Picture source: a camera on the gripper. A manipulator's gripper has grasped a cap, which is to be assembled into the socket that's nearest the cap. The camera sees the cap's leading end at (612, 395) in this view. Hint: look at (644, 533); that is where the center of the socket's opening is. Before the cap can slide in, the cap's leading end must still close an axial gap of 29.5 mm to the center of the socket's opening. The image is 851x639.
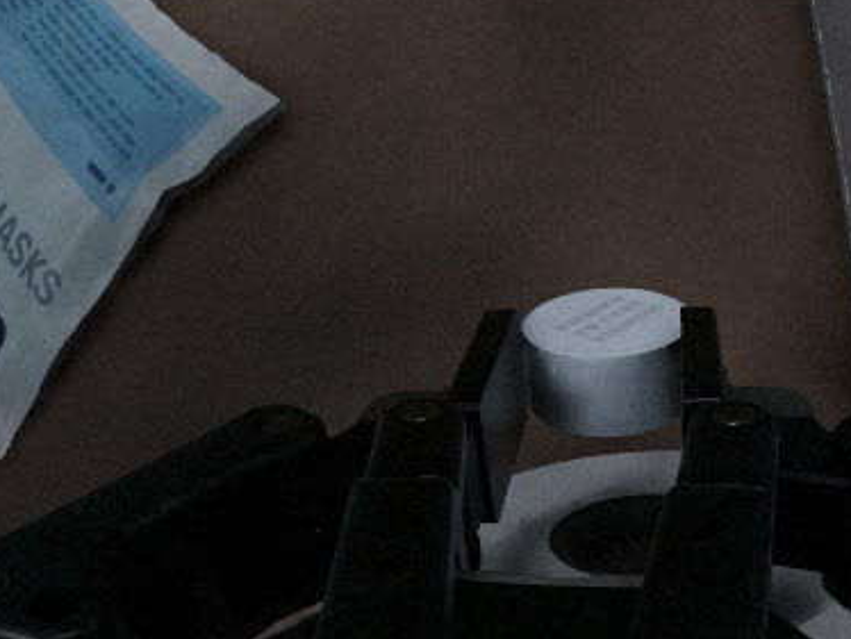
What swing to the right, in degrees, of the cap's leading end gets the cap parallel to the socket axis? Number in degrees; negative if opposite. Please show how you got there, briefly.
Leading end at (612, 395)
10 mm back along its center line: (608, 346)
If it were straight, that would be at (608, 343)
The difference has a component of 0.1 px to the right
At about 5.6 px/mm, that's 0.1 / 5.6 = 0.0 mm
Its tail end leans asin(0.0 / 10) = 0° that way
So: 0

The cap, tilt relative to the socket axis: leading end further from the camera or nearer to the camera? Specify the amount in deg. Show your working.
Leading end at (612, 395)
10 mm back along its center line: (608, 346)
If it were straight, that would be at (608, 343)
The difference has a component of 2.5 px nearer to the camera
At about 1.51 px/mm, that's 2.5 / 1.51 = 1.7 mm
Its tail end leans asin(1.7 / 10) = 10° that way, so its leading end points further from the camera
So: Further, 10°

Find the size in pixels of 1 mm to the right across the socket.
5.3

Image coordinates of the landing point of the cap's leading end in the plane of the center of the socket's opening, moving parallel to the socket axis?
(622, 536)
